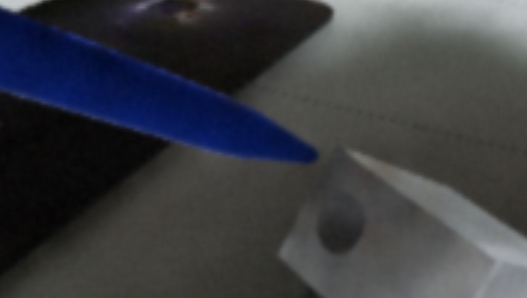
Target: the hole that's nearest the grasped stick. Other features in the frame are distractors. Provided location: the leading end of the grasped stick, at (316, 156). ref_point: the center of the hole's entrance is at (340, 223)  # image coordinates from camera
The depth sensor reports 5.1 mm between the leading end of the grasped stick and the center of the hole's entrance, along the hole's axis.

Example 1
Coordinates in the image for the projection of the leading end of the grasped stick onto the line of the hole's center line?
(313, 217)
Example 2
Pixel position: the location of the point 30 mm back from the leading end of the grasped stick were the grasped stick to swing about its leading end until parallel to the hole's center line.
(79, 76)
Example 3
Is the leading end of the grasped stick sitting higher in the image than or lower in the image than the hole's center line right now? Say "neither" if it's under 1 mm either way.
higher
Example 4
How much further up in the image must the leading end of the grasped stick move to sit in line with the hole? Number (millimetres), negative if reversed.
-7
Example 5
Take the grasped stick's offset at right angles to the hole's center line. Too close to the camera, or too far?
Too far.
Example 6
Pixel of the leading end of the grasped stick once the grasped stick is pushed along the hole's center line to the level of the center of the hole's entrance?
(342, 165)
